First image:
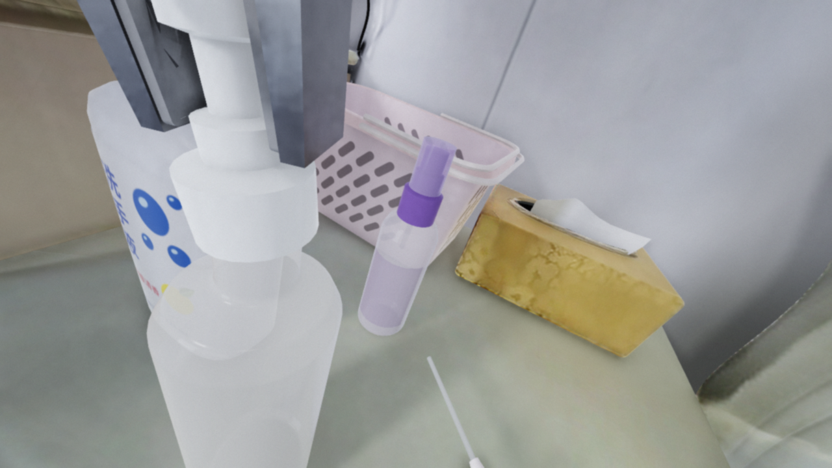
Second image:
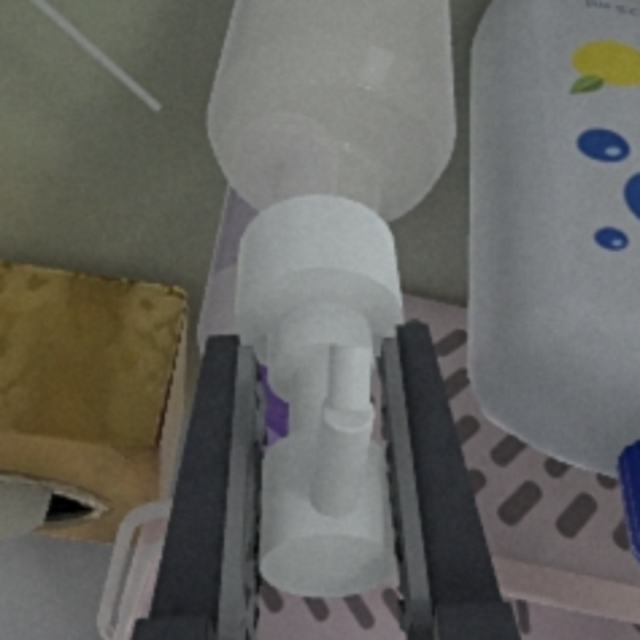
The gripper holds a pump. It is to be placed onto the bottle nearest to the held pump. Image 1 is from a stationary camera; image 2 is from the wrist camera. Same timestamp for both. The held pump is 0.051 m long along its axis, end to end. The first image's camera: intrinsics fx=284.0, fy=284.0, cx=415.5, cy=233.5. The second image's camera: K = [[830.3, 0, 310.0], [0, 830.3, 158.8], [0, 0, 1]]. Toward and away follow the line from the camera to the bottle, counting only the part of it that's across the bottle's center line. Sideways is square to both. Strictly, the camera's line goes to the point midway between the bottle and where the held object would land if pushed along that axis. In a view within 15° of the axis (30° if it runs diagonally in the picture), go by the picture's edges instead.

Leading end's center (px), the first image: (261, 226)
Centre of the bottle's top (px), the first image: (259, 272)
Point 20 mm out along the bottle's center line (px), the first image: (259, 204)
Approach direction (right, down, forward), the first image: [-0.29, 0.81, 0.51]
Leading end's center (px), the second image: (316, 250)
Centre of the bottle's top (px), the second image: (324, 185)
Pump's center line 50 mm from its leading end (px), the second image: (331, 555)
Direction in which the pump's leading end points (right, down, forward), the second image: [-0.03, -0.60, 0.80]
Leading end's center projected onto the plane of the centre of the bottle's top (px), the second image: (323, 186)
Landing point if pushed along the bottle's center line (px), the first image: (261, 272)
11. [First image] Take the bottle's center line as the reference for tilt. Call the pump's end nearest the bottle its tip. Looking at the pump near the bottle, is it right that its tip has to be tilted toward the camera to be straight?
Yes
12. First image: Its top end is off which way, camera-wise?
Toward the camera.
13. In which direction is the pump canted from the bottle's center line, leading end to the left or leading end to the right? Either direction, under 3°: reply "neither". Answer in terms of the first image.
Right
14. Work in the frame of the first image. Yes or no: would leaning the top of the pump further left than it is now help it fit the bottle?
no
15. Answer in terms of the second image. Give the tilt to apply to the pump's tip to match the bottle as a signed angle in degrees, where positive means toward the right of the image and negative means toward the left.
+6°
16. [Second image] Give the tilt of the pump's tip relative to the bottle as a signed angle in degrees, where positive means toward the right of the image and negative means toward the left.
-6°
